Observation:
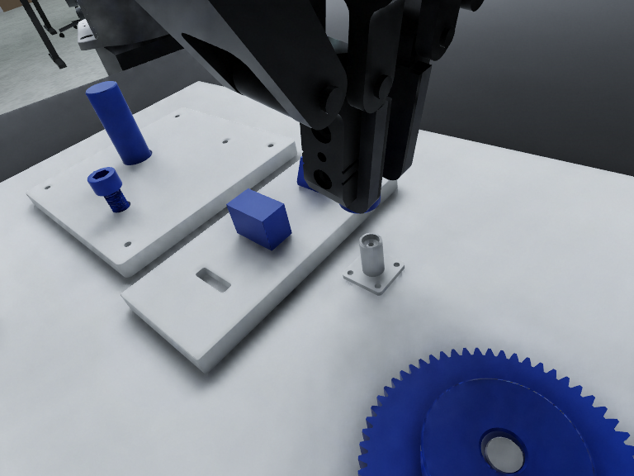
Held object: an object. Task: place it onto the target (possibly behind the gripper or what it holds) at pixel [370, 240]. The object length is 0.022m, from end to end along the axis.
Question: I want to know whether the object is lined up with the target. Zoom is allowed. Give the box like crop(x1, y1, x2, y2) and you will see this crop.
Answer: crop(310, 160, 420, 270)
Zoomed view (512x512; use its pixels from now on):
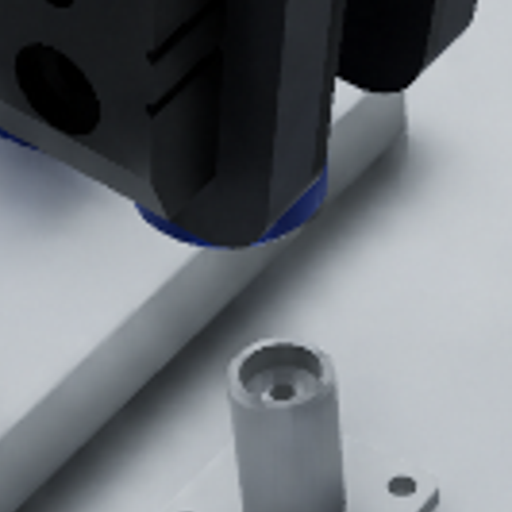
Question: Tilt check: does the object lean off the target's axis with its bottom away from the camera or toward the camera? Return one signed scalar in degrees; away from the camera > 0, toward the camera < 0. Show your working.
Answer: If it were straight, the object would be seen about 53° from end-on
It's seen about 48° from end-on
Its upper end leans 53 - 48 = 5° toward the camera, so its bottom points away from the camera
Answer: 5
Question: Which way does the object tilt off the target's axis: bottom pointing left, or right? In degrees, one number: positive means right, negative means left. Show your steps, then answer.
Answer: Bottom at (228,185)
10 mm back along its center line: (223,77)
If it were straight, that would be at (215,71)
The difference has a component of 7.6 px right
At about 14.4 px/mm, that's 7.6 / 14.4 = 0.5 mm
Its upper end leans asin(0.5 / 10) = 3° that way, so its bottom points left
Answer: -3
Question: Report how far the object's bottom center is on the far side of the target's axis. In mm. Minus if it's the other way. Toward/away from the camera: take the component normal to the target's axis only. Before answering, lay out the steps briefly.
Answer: Bottom at (228,185), target at (280,371)
Gap along the axis ≈ 13.2 mm
Pushed straight on, it lands at (244,319)
Its miss has a component of 56.1 px away from the camera
Scale that way ≈ 8.72 px/mm
Offset = 56.1 / 8.72 = 6.4 mm
Answer: 6.4
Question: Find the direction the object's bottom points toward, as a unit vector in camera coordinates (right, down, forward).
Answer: [0.11, 0.68, 0.72]
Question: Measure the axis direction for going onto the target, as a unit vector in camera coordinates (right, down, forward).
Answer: [0.16, 0.73, 0.66]
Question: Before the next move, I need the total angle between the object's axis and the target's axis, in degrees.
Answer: 5 deg
